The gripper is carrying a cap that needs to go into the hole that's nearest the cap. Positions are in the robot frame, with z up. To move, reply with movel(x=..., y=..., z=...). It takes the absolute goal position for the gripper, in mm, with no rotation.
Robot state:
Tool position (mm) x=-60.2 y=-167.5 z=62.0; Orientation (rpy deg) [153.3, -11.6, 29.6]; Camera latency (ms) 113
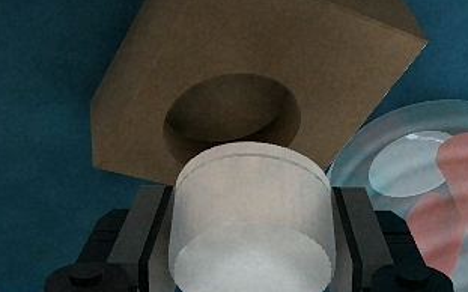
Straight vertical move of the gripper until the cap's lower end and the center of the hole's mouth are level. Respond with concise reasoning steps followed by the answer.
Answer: Now at x=-60.2 y=-167.5 z=62.0
Move by x=0.0 y=0.0 z=-26.6
x: -60.2 + 0.0 = -60.2
y: -167.5 + 0.0 = -167.5
z: 62.0 - 26.6 = 35.4
Answer: movel(x=-60.2, y=-167.5, z=35.4)
